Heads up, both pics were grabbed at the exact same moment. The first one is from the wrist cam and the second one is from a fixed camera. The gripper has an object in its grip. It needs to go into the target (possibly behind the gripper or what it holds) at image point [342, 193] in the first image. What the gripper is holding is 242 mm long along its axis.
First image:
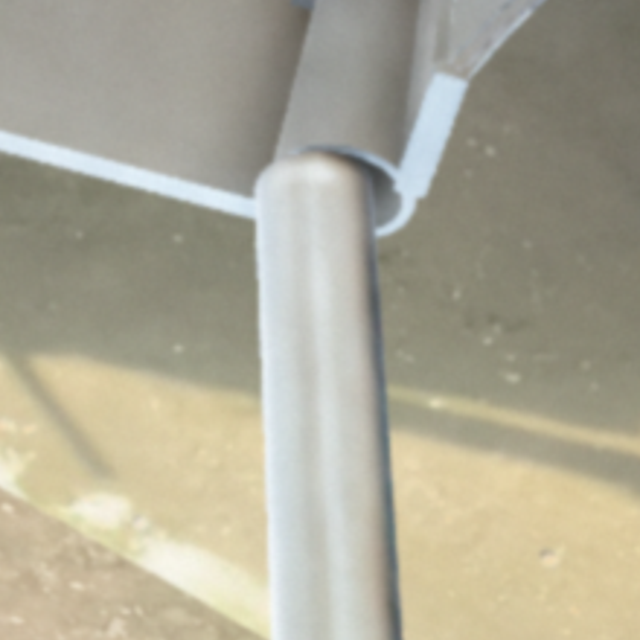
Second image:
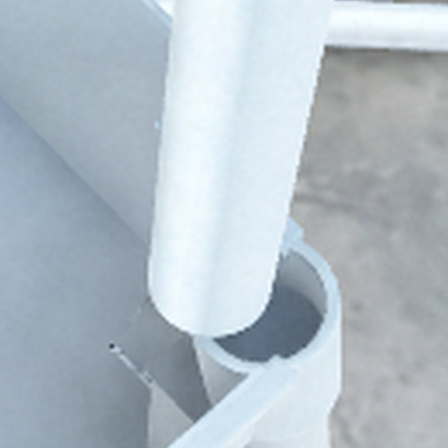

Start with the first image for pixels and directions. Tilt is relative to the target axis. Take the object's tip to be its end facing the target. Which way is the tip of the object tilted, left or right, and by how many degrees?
Left, 13.5 degrees
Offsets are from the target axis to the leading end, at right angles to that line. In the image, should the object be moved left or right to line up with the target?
Right
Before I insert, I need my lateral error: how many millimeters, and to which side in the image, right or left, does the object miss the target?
4 mm, left
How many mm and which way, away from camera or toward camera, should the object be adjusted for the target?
5 mm away from the camera.
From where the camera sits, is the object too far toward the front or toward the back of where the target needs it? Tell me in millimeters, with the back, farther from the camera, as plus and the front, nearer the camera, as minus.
-5 mm
